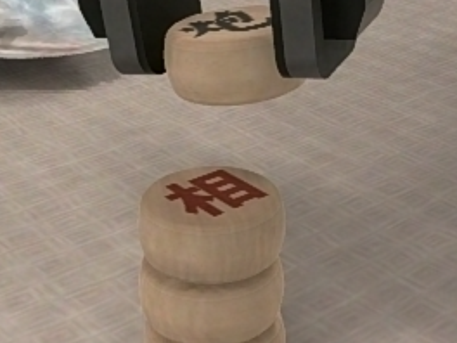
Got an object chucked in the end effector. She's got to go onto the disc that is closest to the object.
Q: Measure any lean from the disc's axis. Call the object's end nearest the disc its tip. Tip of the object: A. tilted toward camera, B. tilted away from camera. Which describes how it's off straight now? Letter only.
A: A
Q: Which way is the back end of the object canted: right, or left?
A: It's canted left.
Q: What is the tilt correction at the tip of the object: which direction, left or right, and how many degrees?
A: Left, 5°
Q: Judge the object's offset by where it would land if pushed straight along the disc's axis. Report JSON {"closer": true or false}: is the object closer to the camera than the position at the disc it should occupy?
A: {"closer": false}
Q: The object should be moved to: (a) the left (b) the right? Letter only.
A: a
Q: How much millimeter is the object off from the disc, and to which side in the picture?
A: 5.7 mm to the right
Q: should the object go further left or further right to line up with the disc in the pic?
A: further left
